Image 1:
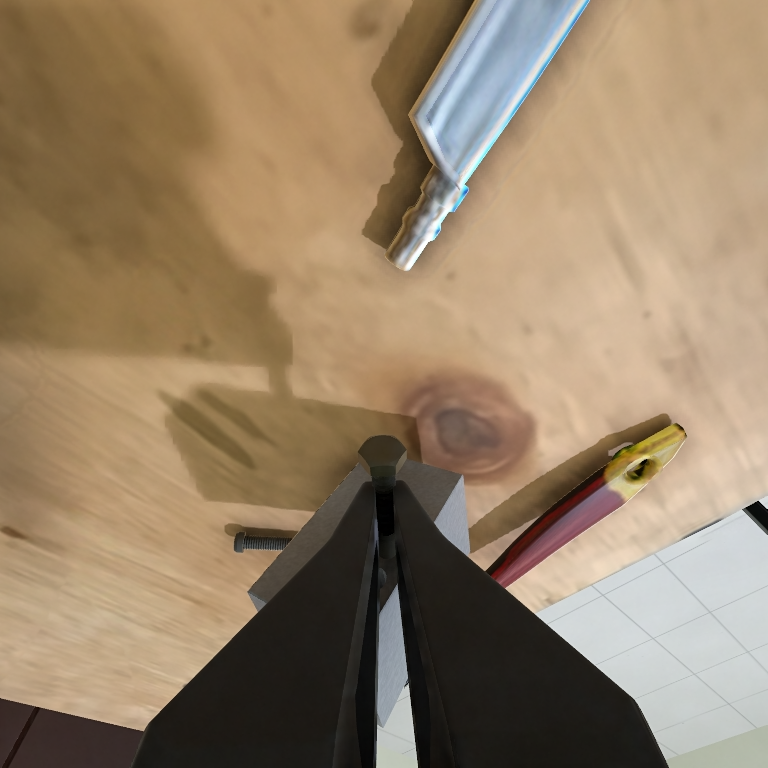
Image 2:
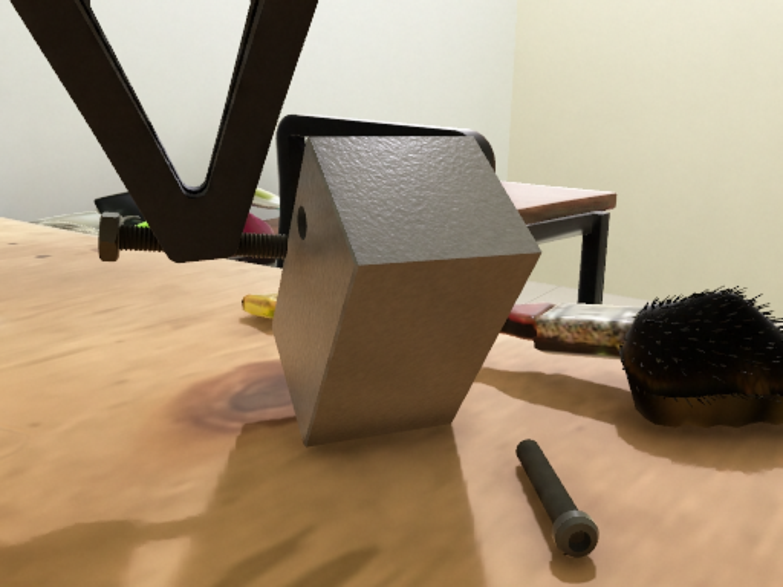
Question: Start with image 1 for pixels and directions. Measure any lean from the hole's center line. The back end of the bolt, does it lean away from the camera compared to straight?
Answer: No
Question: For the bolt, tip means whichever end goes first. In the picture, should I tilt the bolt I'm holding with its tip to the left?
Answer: No
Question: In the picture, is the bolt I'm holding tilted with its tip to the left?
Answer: Yes
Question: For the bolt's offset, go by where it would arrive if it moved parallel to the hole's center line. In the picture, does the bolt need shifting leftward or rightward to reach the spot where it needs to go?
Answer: It needs shifting leftward.
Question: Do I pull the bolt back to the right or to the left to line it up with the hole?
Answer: left
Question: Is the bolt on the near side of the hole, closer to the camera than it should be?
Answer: No
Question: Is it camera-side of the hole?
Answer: No.
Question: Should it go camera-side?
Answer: Yes.
